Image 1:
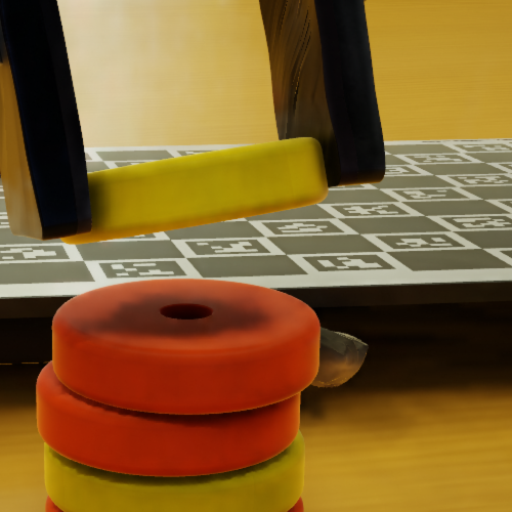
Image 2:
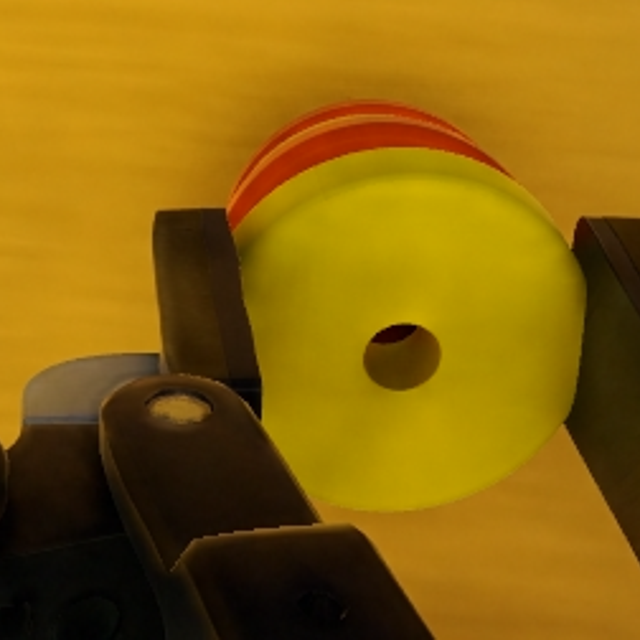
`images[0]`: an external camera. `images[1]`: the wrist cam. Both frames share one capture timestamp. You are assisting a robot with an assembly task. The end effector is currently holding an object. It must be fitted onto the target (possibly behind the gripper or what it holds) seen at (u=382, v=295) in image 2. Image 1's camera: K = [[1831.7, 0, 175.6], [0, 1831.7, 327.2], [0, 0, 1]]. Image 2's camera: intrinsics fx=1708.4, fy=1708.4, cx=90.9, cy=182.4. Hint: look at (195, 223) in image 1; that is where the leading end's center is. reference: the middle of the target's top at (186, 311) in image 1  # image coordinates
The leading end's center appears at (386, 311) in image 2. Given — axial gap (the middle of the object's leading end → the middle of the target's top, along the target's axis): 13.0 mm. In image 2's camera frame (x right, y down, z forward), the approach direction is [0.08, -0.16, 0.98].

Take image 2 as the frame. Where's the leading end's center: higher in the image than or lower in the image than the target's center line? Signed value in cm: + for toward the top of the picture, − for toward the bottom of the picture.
0.14
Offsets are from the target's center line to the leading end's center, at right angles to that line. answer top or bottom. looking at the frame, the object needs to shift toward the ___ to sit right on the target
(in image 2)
bottom
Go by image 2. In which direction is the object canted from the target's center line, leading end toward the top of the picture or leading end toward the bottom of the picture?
up
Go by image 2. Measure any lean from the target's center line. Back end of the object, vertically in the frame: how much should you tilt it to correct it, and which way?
15°, up
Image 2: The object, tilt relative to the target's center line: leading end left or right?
left
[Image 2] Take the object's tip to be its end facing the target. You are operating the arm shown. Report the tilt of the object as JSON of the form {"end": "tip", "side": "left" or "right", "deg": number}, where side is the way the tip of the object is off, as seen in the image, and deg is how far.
{"end": "tip", "side": "left", "deg": 5}
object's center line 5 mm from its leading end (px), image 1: (189, 188)
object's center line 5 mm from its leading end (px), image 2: (395, 336)
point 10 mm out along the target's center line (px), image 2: (390, 317)
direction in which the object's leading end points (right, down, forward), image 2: [-0.01, -0.42, 0.91]
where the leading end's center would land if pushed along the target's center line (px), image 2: (376, 283)
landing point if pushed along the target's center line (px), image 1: (194, 313)
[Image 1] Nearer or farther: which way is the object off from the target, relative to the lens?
Nearer
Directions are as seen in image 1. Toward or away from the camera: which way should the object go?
Away from the camera
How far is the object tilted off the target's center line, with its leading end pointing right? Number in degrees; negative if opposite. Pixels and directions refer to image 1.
10
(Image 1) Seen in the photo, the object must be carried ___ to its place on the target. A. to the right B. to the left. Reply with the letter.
B
